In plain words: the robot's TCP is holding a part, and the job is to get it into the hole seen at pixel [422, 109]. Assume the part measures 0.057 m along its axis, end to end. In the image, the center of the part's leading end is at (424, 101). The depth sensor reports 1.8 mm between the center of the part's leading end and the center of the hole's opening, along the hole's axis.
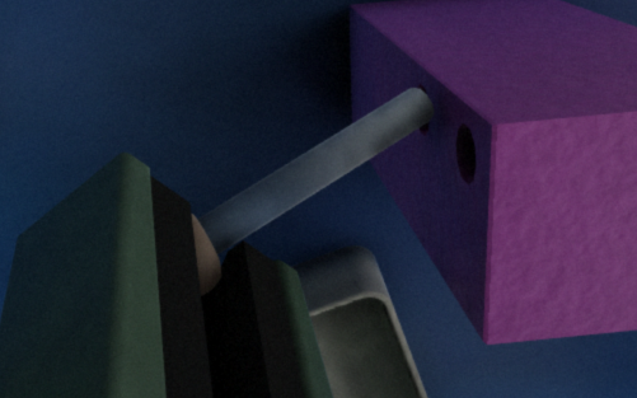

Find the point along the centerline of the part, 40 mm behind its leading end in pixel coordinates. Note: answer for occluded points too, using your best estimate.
(207, 232)
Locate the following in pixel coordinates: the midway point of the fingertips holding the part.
(164, 272)
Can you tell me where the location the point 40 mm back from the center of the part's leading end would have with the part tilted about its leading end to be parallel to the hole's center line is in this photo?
(170, 125)
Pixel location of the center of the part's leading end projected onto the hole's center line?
(411, 110)
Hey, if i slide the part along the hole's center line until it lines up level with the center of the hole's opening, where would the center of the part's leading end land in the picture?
(436, 100)
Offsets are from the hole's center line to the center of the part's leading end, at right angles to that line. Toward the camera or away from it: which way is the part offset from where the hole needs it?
Toward
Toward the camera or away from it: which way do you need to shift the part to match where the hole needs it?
Away
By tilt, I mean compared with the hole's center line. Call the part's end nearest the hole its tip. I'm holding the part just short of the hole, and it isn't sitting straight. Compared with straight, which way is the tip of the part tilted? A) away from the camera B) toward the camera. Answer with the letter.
A
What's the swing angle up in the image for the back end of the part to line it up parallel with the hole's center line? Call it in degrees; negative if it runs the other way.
+24
